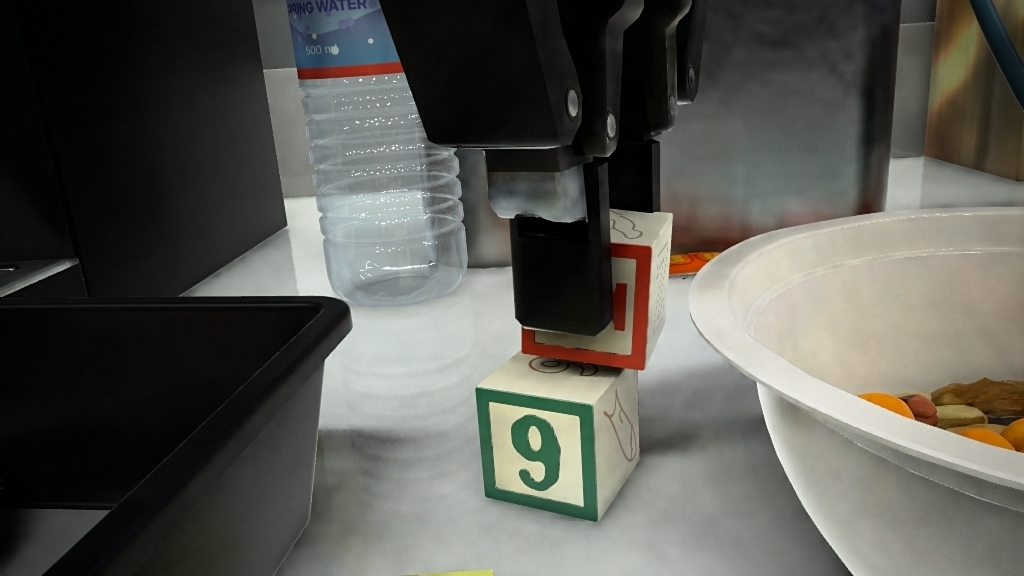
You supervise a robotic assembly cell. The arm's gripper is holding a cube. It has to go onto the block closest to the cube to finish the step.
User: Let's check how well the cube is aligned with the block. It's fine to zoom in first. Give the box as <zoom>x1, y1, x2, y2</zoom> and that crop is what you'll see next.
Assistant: <zoom>410, 196, 790, 576</zoom>
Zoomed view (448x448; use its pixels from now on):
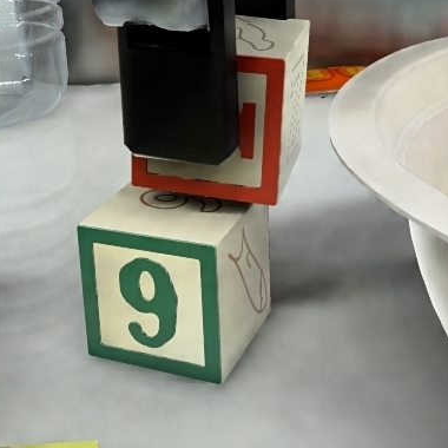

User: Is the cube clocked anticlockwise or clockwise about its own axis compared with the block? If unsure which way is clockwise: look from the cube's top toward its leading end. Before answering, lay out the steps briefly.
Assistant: Across its leading end, its midline runs from [152, 158] to [290, 176]
Matched to the block, that would run from [156, 155] to [287, 180]
So it's rolled about 8° anticlockwise
Final answer: Anticlockwise

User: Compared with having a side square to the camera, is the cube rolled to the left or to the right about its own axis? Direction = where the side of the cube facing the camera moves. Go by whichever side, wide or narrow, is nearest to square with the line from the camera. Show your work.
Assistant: Across its leading end, its midline runs from [152, 158] to [290, 176]
Square to the camera, that would run from [150, 164] to [291, 170]
So it's rolled about 12° to the left
Final answer: Left

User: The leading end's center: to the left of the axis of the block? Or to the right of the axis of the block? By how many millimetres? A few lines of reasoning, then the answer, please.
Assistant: Leading end at [219, 167], block at [175, 204]
Gap along the axis ≈ 4.3 mm
Pushed straight on, it lands at [220, 186]
Its miss has a component of 46.1 px to the right
Scale that way ≈ 4.82 px/mm
Offset = 46.1 / 4.82 = 9.6 mm
Final answer: Right, 9.6 mm

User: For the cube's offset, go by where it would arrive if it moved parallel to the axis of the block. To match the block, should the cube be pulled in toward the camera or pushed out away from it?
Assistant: Pulled in

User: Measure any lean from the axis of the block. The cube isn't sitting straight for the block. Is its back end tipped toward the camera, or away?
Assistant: Toward

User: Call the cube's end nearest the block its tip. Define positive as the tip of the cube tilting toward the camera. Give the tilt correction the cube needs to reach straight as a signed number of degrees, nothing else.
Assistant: 2

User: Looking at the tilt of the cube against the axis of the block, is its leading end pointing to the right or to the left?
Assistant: Left

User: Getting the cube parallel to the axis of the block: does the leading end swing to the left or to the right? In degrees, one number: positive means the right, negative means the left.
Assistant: 4
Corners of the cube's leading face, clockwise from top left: [172, 134], [301, 150], [277, 207], [130, 186]
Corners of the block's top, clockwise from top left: [74, 224], [142, 170], [269, 185], [216, 246]
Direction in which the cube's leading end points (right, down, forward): [0.00, 0.94, 0.34]
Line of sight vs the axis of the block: 67°
